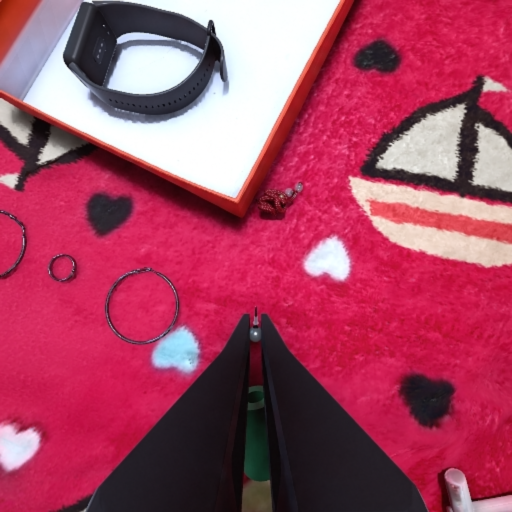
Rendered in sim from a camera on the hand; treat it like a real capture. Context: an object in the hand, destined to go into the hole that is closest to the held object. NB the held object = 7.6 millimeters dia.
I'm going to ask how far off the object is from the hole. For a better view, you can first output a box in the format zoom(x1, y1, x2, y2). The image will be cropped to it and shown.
zoom(200, 300, 340, 440)
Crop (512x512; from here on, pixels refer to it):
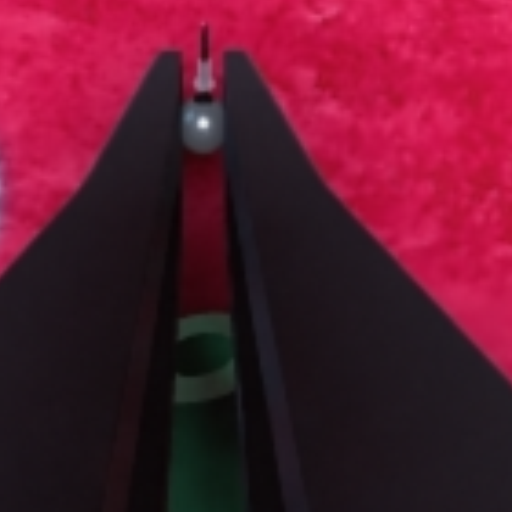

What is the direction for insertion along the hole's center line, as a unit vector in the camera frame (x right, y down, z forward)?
[0.14, 0.99, -0.09]

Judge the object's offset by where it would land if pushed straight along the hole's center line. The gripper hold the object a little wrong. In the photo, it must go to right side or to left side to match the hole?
Left side

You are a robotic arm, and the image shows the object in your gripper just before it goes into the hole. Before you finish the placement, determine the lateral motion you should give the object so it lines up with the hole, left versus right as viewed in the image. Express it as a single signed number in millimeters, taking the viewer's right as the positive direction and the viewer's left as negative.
-4.1 mm

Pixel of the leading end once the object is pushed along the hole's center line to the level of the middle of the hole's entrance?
x=230, y=346

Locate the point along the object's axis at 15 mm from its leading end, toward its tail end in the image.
x=204, y=46

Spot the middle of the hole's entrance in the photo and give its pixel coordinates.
x=200, y=353

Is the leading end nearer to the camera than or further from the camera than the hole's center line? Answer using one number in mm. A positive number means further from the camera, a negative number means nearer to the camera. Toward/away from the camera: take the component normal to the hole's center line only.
0.4

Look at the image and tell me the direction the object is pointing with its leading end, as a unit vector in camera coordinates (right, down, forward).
[-0.02, 0.99, 0.15]

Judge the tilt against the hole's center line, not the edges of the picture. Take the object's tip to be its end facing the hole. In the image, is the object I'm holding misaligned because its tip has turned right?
No

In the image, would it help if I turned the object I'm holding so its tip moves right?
Yes

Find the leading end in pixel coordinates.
x=202, y=149

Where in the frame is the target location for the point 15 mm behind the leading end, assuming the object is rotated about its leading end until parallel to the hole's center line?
x=186, y=39

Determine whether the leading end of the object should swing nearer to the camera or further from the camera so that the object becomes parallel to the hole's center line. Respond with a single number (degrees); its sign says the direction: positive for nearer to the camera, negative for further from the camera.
14.3

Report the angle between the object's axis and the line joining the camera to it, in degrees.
59.3 deg
